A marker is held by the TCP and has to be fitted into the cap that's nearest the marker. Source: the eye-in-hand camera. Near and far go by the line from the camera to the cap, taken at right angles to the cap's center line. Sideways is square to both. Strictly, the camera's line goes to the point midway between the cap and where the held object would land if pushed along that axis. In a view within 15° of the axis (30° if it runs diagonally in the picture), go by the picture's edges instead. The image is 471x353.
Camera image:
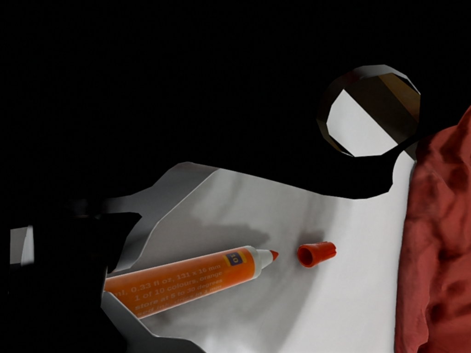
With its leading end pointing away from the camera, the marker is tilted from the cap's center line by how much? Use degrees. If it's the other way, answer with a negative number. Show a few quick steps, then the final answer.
If it were straight, the marker would be seen about 47° from end-on
It's seen about 43° from end-on
Its tail end leans 47 - 43 = 4° closer to the camera, so its leading end points farther from the camera
=> 4
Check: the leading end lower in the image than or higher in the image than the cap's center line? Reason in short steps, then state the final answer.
Leading end at [278, 253], cap at [305, 256]
Gap along the axis ≈ 27.8 mm
Pushed straight in, it lands at [308, 245]
Its miss has a component of 9.6 px up in the image
Scale that way ≈ 1.64 px/mm
Offset = 9.6 / 1.64 = 5.9 mm
=> higher
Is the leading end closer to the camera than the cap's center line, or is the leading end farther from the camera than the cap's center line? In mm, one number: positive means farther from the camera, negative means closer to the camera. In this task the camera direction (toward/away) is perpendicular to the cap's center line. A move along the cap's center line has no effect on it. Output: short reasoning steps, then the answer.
Leading end at [278, 253], cap at [305, 256]
Gap along the axis ≈ 27.8 mm
Pushed straight in, it lands at [308, 245]
Its miss has a component of 6.4 px closer to the camera
Scale that way ≈ 1.18 px/mm
Offset = 6.4 / 1.18 = 5.4 mm
=> -5.4
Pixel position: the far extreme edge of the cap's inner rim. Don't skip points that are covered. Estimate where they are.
[299, 258]
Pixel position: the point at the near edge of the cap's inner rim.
[311, 254]
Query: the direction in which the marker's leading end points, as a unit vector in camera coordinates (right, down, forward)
[0.77, 0.02, 0.64]
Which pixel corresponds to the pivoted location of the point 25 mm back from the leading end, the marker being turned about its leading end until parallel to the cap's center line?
[244, 262]
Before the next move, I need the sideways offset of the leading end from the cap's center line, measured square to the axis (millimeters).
8.0
